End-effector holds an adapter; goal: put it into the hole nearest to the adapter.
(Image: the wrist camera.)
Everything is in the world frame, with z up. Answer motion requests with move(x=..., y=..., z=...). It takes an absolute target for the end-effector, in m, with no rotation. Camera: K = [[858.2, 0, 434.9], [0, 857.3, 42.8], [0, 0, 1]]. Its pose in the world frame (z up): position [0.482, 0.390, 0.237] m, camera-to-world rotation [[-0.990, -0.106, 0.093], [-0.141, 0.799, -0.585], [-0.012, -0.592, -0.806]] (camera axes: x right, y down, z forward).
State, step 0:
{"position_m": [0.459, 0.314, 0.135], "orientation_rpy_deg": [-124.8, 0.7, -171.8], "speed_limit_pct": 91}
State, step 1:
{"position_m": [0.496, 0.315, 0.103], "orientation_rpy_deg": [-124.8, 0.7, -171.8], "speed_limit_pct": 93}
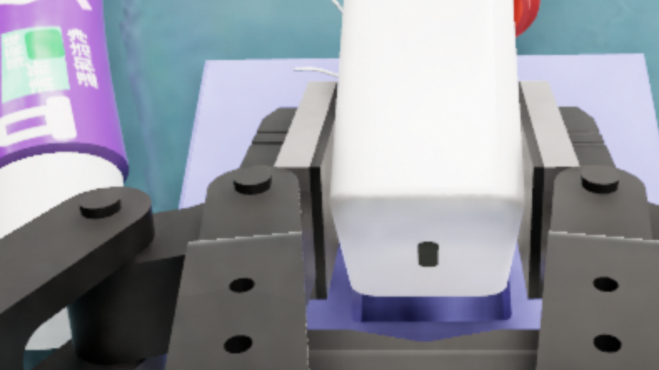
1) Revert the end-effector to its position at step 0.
move(x=0.459, y=0.314, z=0.135)
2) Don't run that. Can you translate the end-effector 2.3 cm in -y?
move(x=0.496, y=0.292, z=0.103)
